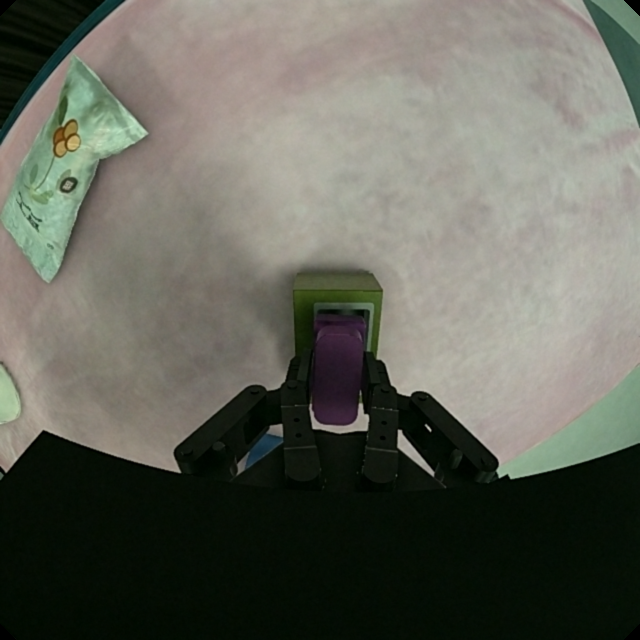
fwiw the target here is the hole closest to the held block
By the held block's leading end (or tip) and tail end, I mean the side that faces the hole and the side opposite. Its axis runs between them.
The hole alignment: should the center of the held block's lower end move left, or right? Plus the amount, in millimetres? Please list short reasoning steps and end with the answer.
Leading end at (337, 359), hole at (342, 353)
Gap along the axis ≈ 7.7 mm
Pushed straight in, it lands at (336, 353)
Its miss has a component of 5.8 px left
Scale that way ≈ 1.43 px/mm
Offset = 5.8 / 1.43 = 4.1 mm
Answer: 4.1 mm right
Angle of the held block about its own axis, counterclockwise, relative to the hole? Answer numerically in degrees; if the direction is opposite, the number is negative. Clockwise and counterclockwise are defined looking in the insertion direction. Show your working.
Across its leading end, its midline runs from (314, 358) to (359, 360)
Matched to the hole, that would run from (314, 359) to (359, 360)
So it's rolled about 1° clockwise
Answer: -1
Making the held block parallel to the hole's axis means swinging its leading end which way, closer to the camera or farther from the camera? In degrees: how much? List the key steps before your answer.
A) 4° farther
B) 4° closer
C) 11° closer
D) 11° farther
Leading end at (337, 359)
30 mm back along its center line: (337, 378)
If it were straight, that would be at (339, 386)
The difference has a component of 8.0 px closer to the camera
At about 1.36 px/mm, that's 8.0 / 1.36 = 5.9 mm
Its tail end leans asin(5.9 / 30) = 11° that way, so its leading end points farther from the camera
Answer: C
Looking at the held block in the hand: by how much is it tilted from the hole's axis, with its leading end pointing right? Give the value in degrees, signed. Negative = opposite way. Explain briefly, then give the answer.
Leading end at (337, 359)
30 mm back along its center line: (337, 378)
If it were straight, that would be at (339, 386)
The difference has a component of 1.3 px left
At about 1.7 px/mm, that's 1.3 / 1.7 = 0.8 mm
Its tail end leans asin(0.8 / 30) = 2° that way, so its leading end points right
Answer: 2
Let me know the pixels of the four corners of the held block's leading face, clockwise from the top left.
(315, 313), (363, 315), (356, 401), (313, 399)
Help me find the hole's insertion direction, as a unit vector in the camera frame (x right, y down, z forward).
[-0.01, -0.41, 0.91]
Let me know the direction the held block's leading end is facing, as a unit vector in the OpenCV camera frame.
[0.04, -0.23, 0.97]
